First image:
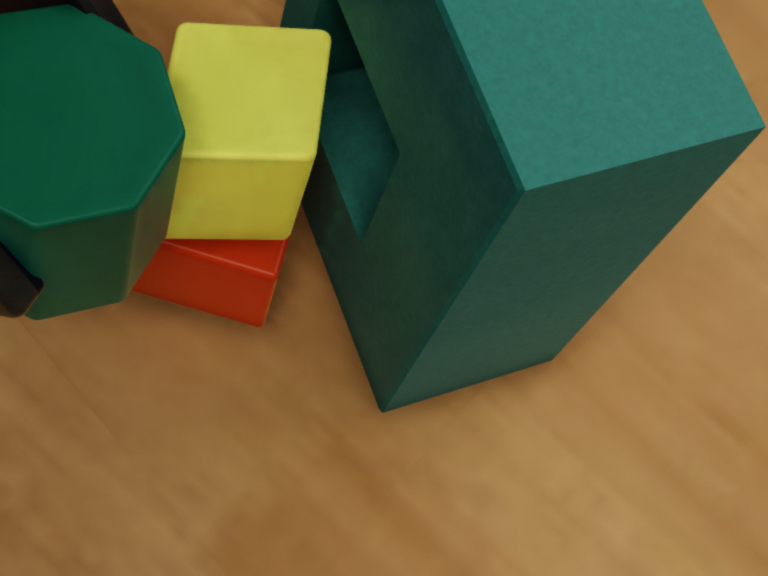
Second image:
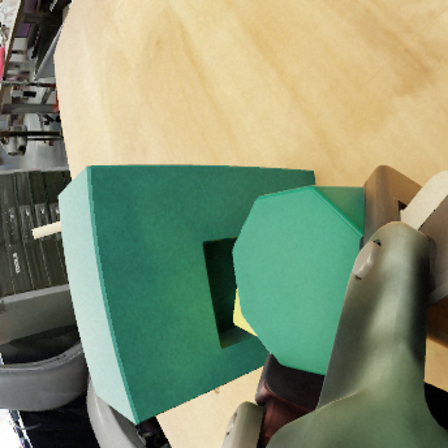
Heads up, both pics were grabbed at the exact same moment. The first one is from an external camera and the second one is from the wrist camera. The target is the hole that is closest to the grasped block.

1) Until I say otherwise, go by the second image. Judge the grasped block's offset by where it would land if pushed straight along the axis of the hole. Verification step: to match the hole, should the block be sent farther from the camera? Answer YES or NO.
YES
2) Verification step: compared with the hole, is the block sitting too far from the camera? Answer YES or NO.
NO
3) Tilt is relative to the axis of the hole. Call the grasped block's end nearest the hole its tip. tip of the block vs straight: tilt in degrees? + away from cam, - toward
+2°
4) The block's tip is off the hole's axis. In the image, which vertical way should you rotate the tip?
Down
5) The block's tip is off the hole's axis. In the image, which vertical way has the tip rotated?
Up
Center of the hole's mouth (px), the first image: (344, 115)
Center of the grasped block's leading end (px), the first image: (164, 147)
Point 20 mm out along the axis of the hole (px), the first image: (245, 138)
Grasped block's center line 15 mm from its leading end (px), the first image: (76, 164)
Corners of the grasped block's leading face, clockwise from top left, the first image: (158, 40), (189, 140), (170, 243), (143, 153)
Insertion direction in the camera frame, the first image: [0.92, -0.26, 0.30]
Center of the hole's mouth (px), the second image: (251, 285)
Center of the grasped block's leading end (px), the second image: (290, 269)
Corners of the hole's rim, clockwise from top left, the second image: (202, 241), (279, 231), (292, 320), (221, 349)
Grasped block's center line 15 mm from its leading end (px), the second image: (334, 269)
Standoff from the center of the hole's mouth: 39 mm
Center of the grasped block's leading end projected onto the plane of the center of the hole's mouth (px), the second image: (207, 274)
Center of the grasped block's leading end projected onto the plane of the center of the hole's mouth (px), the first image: (377, 98)
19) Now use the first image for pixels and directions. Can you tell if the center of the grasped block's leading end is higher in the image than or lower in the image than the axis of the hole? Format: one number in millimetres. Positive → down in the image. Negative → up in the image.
-2
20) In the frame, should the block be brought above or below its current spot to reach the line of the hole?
Below
